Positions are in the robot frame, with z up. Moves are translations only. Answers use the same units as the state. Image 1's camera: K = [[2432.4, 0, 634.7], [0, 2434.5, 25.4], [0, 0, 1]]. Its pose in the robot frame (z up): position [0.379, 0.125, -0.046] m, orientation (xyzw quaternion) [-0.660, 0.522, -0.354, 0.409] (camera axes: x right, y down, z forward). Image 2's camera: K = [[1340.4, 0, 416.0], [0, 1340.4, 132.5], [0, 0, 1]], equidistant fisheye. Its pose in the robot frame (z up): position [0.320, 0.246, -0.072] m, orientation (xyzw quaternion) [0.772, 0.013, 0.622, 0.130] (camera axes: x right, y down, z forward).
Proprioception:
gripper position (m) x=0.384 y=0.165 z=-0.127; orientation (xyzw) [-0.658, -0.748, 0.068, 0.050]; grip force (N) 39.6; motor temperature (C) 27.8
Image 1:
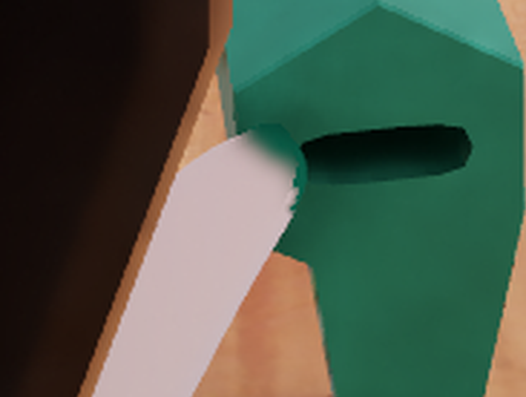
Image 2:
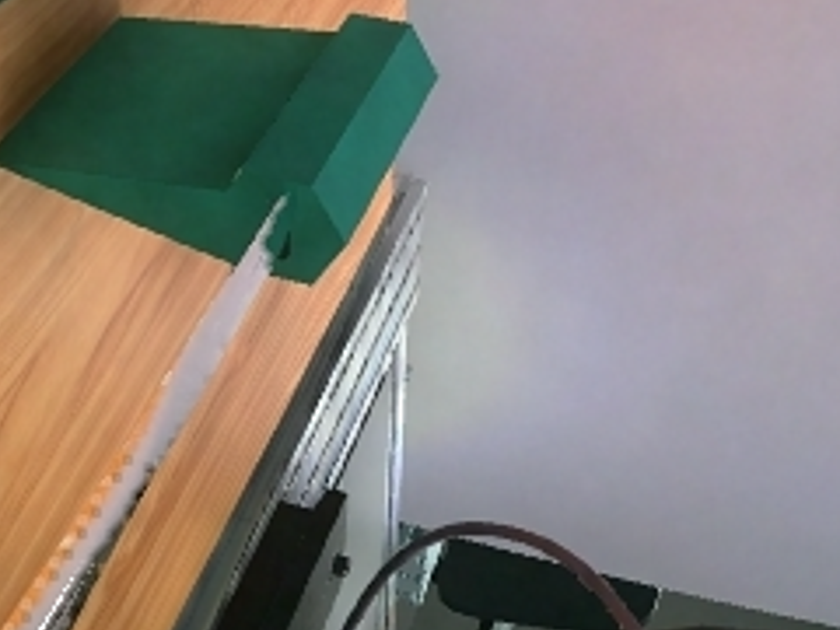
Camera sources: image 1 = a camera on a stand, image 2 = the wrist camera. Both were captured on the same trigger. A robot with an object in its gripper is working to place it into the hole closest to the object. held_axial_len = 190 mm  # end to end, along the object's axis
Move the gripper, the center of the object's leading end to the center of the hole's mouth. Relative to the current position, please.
x=0.005 y=-0.008 z=-0.004
